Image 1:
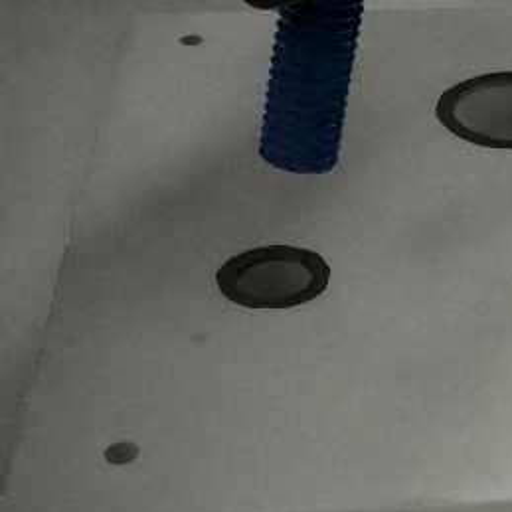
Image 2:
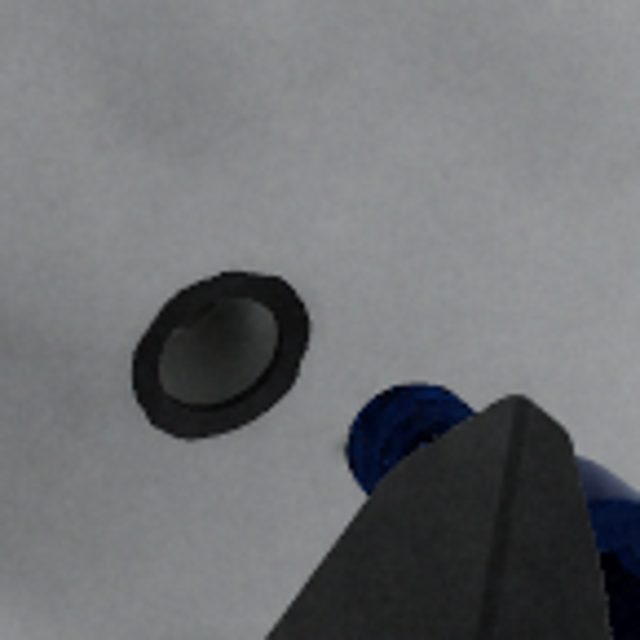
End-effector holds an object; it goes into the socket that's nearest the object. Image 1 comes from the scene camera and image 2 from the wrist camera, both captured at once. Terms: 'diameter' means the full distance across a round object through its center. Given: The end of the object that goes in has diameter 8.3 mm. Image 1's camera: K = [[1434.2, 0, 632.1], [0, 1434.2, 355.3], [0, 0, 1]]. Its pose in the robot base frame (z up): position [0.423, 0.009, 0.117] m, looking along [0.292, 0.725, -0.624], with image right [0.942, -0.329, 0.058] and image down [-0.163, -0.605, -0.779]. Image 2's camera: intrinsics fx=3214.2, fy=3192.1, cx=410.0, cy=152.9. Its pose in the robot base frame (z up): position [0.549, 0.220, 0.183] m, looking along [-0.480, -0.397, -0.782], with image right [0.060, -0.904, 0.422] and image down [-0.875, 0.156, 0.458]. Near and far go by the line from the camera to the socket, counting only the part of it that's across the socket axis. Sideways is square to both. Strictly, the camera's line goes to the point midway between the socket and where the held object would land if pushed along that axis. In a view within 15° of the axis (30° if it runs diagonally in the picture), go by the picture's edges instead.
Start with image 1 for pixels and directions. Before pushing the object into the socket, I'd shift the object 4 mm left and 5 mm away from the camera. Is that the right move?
Not yet. Tilt the object's tail end 14° left and 5° towards the camera, pivoting on its leading end. Then make that move, and push it straight in.
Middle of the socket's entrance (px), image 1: [274, 276]
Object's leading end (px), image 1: [297, 159]
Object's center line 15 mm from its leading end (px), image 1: [319, 26]
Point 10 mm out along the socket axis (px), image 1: [265, 203]
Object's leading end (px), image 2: [408, 441]
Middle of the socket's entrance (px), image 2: [221, 355]
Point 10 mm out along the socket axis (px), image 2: [280, 434]
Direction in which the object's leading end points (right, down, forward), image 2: [-0.37, -0.24, 0.90]
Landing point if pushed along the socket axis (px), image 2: [292, 297]
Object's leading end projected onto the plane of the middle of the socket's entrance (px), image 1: [311, 295]

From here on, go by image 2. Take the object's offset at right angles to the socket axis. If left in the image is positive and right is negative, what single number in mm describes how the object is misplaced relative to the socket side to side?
-6 mm

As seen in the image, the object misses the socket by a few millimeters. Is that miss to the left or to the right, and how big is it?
To the right, 6 mm
